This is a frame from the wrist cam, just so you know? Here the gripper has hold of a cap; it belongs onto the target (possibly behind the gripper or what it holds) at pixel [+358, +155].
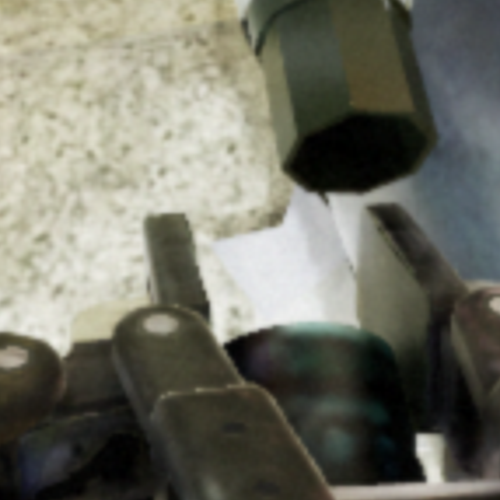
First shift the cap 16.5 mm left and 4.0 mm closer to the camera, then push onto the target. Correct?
No. That move goes the wrong way. Tilt the cap's rear end 8° farther from the camera, pivoting on its leading end. Move the cap 16.5 mm right and 4.0 mm closer to the camera. Then guide it straight on.

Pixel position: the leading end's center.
(293, 376)

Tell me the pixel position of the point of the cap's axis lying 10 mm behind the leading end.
(304, 436)

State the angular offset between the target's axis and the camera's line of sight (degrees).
57°

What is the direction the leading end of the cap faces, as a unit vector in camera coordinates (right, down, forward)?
[-0.04, -0.76, 0.65]

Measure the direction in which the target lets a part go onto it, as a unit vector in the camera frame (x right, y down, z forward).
[-0.06, -0.84, 0.54]

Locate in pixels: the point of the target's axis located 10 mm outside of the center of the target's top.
(370, 206)

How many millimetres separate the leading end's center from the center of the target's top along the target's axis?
34.7 mm

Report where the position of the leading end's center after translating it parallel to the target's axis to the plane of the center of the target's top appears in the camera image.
(262, 186)

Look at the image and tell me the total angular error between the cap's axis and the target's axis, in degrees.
8°
